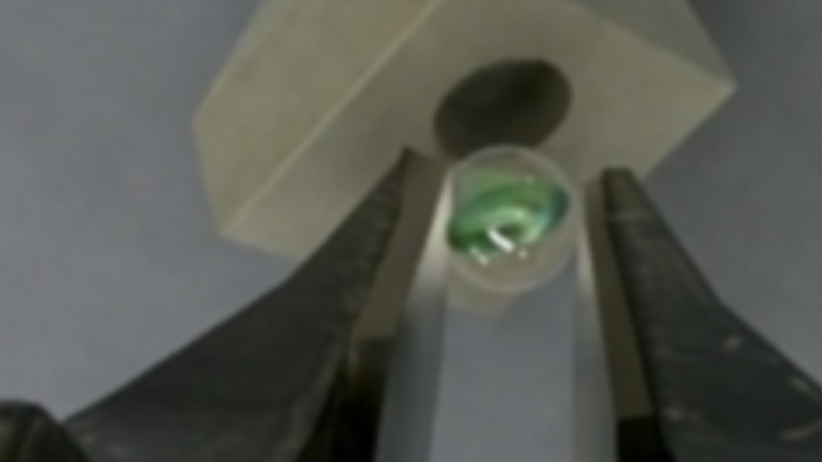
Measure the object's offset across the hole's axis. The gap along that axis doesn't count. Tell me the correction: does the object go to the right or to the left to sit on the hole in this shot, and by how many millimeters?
To the right, 3.3 millimeters

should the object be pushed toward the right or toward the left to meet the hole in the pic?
toward the right

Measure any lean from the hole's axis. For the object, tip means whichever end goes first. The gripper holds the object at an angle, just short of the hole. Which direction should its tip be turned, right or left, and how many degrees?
Left, 3 degrees

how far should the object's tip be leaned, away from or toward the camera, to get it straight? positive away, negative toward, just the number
+9°

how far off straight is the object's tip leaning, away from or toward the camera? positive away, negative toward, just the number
-9°

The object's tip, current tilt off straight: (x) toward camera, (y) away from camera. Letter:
x
